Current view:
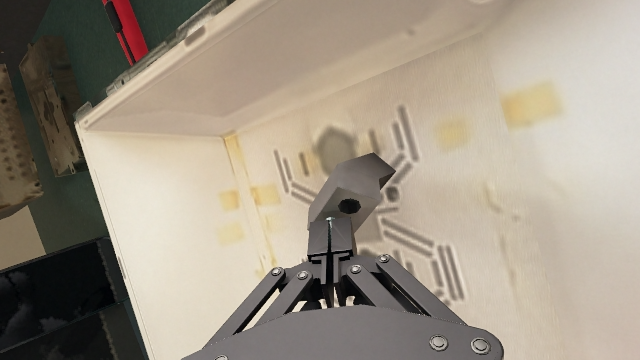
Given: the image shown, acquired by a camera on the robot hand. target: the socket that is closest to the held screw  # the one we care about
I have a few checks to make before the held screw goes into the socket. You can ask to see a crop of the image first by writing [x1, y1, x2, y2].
[280, 160, 390, 270]
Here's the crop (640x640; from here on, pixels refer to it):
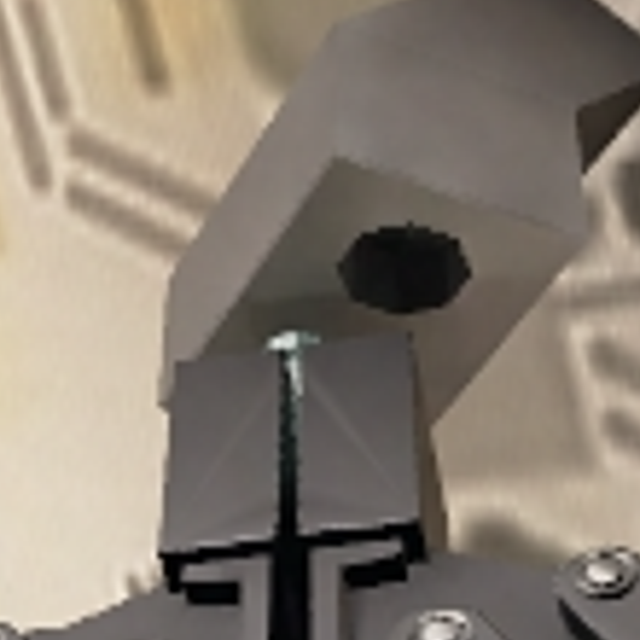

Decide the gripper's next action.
Swing the held screw's rear end 8 degrees left and 4 degrees to the near side, pivoting on its leading end. Move the held screw 7.9 mm right and 6.0 mm to the near side. Then guide it straight in.
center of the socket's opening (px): (404, 270)
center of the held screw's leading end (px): (293, 347)
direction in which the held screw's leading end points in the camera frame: [-0.10, -0.74, 0.67]
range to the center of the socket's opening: 16.6 cm
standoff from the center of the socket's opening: 2.1 mm
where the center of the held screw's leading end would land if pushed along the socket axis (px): (293, 325)
